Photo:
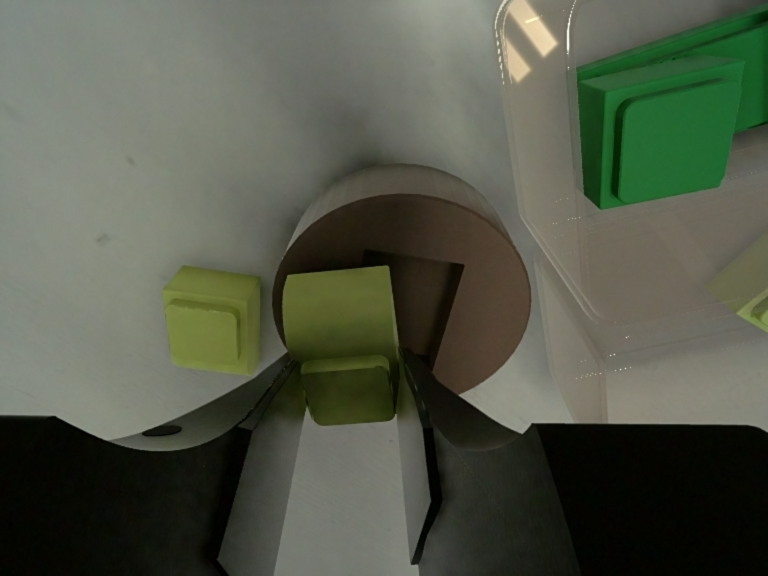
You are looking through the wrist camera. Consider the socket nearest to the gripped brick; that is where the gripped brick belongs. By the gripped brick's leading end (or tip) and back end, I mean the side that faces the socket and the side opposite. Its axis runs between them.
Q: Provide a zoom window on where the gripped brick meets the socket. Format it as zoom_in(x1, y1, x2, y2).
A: zoom_in(220, 160, 530, 470)
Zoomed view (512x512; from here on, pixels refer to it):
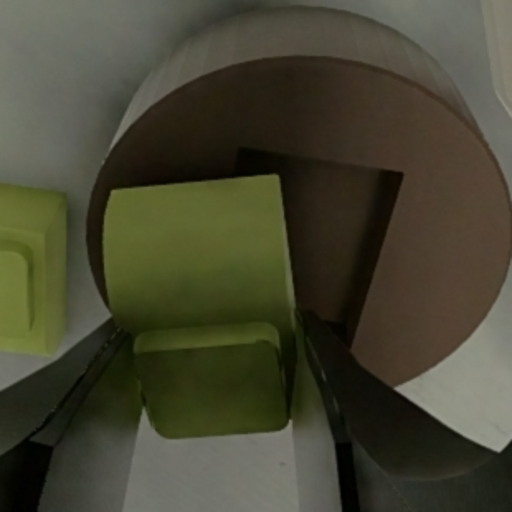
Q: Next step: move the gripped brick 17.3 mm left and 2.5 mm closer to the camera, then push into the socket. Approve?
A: No. That move goes the wrong way. Tilt the gripped brick's back end 4° closer to the camera, pivoting on its leading end. Turn it 16° clockwise, as seen from its back end. Shift the gripped brick 17.3 mm right and 2.5 mm closer to the camera. Then push it straight in.
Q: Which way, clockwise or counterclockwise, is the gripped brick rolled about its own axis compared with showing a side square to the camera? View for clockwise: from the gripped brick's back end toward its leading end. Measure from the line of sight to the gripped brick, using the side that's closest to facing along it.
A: Counterclockwise
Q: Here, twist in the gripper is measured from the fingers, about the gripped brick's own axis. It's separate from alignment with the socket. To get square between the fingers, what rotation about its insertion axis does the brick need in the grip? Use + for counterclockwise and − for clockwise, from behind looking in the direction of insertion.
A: -8°
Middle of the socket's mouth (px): [298, 260]
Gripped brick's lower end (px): [214, 276]
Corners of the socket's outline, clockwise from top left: [237, 146], [404, 172], [348, 355], [207, 336]
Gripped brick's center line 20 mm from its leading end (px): [208, 349]
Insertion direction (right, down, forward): [0.02, -0.53, 0.85]
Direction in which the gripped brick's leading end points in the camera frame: [0.00, -0.60, 0.80]
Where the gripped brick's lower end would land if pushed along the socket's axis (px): [216, 265]
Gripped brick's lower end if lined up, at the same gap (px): [298, 271]
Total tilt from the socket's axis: 5°
